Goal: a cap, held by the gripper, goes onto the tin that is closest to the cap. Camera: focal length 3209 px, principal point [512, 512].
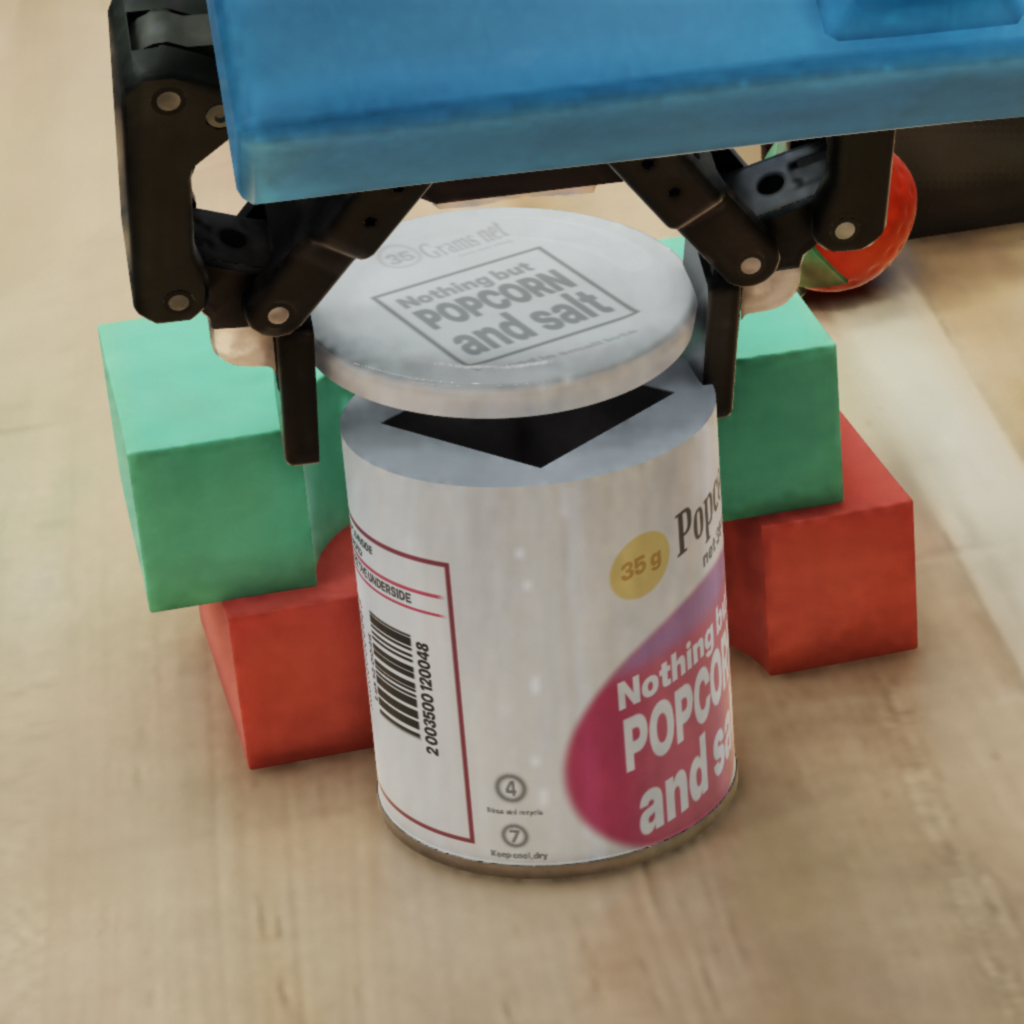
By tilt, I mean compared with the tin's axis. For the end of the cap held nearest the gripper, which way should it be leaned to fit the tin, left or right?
left
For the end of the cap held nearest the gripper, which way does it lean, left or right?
right
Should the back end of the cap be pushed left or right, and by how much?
Left, 3°
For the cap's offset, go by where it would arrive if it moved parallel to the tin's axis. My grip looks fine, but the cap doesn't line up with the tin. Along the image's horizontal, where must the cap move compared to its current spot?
To the right of it.
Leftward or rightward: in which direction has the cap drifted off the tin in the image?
Leftward
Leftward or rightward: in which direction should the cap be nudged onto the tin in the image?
Rightward
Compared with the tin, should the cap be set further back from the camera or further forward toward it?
Further forward
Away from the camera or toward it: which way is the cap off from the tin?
away
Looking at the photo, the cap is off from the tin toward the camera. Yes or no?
No
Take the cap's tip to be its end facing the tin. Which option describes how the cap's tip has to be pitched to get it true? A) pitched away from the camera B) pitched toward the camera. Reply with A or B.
B
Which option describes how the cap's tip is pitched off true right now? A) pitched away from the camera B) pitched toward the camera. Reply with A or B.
A
